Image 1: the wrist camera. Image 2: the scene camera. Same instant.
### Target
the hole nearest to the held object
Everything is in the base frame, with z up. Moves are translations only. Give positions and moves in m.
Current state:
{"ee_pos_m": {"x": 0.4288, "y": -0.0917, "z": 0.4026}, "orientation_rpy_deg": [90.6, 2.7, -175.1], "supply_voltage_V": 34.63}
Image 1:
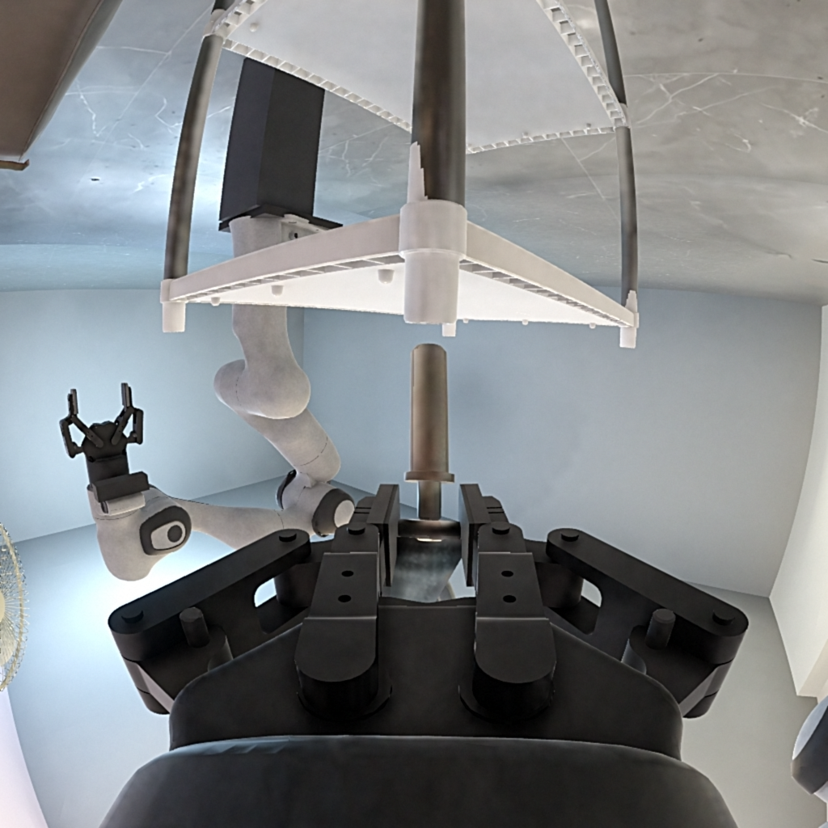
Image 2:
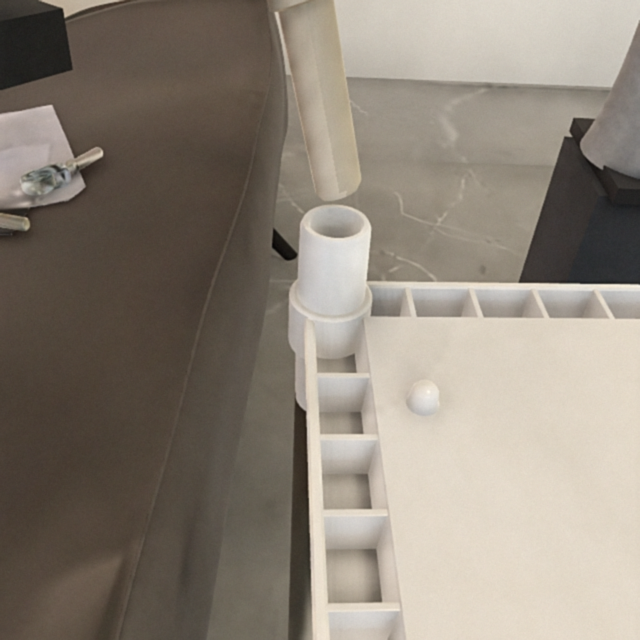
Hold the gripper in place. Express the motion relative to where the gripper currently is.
{"x": 0.0000, "y": 0.0000, "z": 0.0000}
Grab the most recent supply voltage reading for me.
34.63 V
